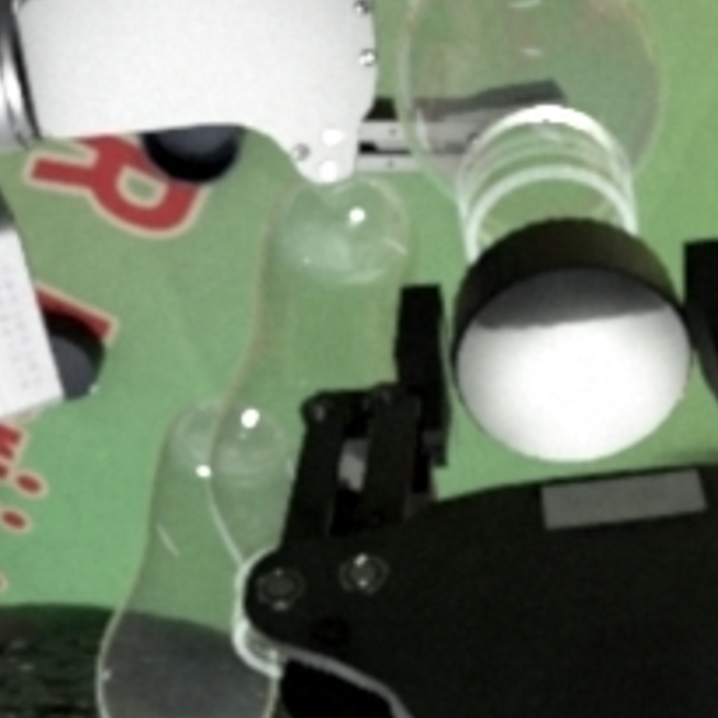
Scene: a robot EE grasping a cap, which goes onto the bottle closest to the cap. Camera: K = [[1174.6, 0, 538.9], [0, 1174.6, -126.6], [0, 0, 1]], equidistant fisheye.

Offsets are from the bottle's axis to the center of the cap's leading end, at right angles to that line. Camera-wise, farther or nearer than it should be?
Farther
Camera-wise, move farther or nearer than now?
Nearer
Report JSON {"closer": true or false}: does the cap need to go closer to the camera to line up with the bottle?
{"closer": true}
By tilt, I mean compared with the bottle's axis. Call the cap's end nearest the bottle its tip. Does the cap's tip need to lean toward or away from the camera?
It needs to lean toward the camera.
